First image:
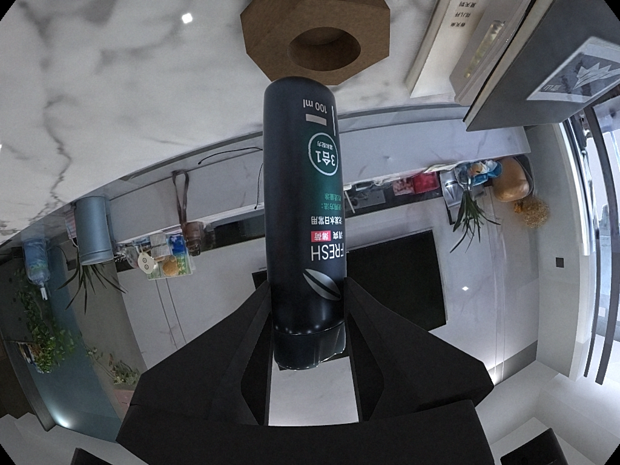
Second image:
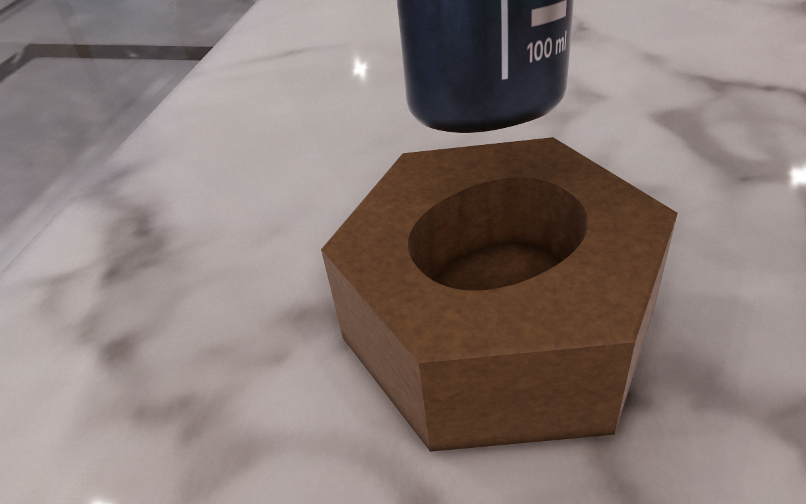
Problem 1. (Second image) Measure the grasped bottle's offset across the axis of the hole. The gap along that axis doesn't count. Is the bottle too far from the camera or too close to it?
Too far from the camera, by 18 mm.
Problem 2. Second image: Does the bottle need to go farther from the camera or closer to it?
Closer to the camera, by 18 mm.
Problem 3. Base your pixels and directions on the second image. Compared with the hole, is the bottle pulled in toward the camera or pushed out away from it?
Pushed out
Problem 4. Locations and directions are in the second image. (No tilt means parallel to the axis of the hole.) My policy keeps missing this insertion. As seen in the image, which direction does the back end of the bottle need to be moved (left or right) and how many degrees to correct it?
Left, 2 degrees
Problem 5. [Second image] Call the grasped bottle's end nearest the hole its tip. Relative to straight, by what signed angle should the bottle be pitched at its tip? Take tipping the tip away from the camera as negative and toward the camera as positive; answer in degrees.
-10°
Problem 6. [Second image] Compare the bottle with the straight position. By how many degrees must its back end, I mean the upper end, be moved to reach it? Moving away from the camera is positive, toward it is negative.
-10°
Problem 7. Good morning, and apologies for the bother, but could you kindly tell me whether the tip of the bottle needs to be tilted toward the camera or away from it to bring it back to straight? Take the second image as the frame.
Away
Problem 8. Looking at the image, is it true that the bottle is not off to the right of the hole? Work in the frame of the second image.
Yes
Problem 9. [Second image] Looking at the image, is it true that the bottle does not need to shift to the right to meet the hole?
No
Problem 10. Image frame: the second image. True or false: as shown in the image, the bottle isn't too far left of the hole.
False
